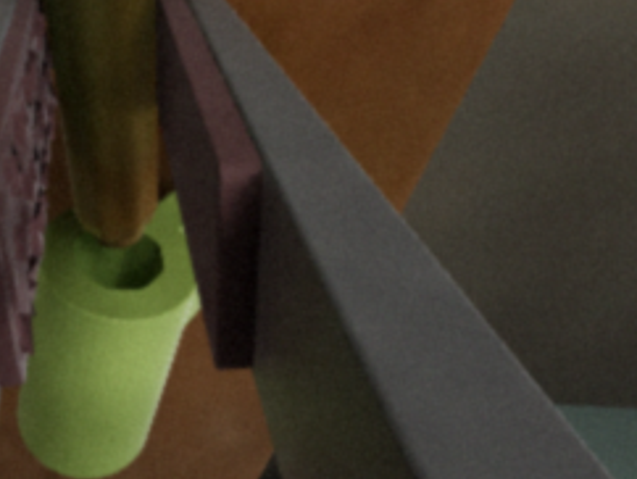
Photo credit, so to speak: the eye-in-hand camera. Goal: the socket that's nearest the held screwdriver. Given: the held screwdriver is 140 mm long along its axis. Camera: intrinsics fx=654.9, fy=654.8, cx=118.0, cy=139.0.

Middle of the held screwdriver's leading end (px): x=117, y=231
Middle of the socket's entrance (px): x=118, y=255
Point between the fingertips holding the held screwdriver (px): x=102, y=40
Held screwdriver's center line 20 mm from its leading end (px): x=111, y=156
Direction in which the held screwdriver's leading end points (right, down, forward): [0.05, 0.72, 0.69]
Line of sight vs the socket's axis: 45 degrees
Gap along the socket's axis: 1 mm
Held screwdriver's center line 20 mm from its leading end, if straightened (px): x=136, y=145
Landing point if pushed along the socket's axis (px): x=117, y=236

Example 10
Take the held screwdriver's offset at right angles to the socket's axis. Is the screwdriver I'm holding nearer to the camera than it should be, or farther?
It's farther than it should be.

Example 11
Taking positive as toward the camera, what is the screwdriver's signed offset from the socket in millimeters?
-5 mm

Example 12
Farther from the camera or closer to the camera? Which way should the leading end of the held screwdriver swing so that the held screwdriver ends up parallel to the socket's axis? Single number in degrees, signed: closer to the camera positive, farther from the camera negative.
10

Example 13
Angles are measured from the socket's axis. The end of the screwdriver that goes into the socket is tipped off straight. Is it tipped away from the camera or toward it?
away

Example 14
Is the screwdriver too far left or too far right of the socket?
left

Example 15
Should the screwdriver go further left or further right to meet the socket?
right

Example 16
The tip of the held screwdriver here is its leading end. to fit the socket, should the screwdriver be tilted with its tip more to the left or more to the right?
left

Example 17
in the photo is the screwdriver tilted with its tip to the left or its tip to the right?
right
